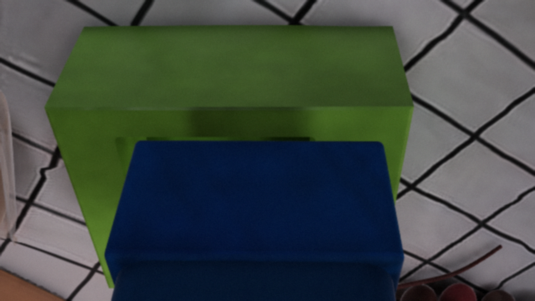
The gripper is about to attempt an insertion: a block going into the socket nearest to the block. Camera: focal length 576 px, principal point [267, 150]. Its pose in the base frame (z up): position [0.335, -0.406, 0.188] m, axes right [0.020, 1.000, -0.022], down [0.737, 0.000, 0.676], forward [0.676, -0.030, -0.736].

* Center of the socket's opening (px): [221, 205]
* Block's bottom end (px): [261, 219]
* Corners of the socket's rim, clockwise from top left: [113, 137], [315, 136], [309, 260], [146, 259]
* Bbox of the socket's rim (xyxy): [113, 136, 315, 260]
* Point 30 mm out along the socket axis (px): [214, 274]
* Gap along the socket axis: 29.1 mm
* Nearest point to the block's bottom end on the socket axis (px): [214, 272]
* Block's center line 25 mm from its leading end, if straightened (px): [258, 292]
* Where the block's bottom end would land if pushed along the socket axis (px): [264, 151]
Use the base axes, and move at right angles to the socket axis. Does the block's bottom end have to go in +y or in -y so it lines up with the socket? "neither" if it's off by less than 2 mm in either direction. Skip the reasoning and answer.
-y
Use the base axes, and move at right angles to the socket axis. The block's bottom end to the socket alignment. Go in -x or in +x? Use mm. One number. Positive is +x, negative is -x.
26.3
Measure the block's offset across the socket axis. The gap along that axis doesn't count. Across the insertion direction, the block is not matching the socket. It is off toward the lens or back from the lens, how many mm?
Toward the lens, 27.8 mm.
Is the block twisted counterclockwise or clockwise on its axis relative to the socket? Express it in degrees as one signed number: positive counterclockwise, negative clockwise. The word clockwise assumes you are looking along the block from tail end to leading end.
0
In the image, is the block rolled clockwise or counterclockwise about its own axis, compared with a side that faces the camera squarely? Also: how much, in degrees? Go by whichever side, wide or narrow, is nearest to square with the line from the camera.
Counterclockwise, 3°
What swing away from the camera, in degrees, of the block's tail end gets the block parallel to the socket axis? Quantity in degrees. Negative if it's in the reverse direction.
0
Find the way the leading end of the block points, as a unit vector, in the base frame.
[-0.01, 0.00, -1.00]
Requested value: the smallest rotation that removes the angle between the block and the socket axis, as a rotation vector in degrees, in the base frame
[0, 0, 0]
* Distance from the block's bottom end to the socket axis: 30.7 mm
